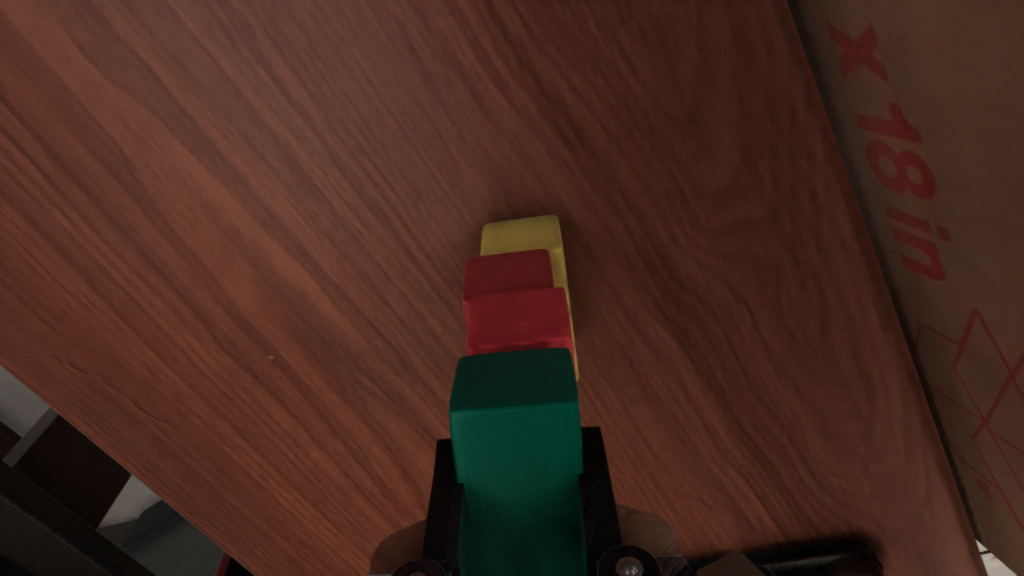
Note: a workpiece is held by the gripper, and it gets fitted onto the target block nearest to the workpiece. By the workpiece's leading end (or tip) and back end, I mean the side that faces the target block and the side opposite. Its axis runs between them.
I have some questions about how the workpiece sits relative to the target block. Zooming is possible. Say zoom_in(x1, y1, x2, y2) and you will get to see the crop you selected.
zoom_in(320, 236, 660, 576)
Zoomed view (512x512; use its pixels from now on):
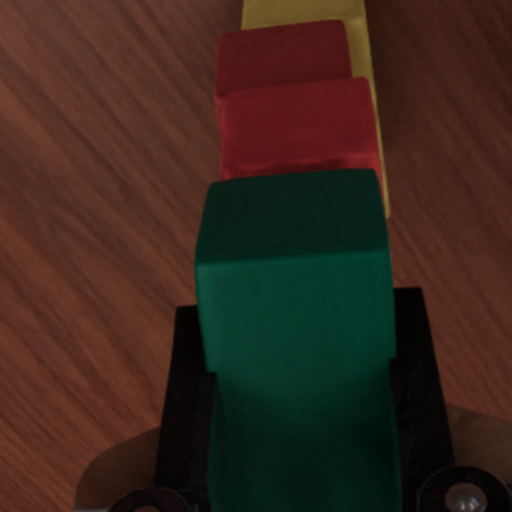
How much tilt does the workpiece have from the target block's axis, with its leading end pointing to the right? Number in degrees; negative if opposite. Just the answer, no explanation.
0
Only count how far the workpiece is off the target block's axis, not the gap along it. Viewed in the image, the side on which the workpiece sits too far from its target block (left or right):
Left
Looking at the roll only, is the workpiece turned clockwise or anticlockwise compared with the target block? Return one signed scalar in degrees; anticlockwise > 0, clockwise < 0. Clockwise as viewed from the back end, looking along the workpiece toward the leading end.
-1
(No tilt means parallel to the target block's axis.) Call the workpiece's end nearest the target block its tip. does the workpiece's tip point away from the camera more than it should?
yes
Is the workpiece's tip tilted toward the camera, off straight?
No.
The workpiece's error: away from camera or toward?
Toward the camera.
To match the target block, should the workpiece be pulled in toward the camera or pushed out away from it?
Pushed out
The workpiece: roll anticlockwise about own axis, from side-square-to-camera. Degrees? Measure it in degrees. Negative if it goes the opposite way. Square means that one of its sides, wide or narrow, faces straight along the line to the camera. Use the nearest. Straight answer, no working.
3
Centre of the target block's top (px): x=315, y=290
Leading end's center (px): x=306, y=321
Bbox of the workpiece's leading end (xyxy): [208, 164, 395, 460]
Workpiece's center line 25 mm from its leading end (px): x=309, y=411
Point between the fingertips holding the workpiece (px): x=305, y=335
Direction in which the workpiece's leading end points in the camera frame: [0.00, -0.34, 0.94]
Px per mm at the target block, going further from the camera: 4.0
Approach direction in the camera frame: [-0.01, -0.50, 0.87]
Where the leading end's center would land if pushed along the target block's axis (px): x=305, y=283
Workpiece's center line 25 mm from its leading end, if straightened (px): x=310, y=433
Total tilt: 10°
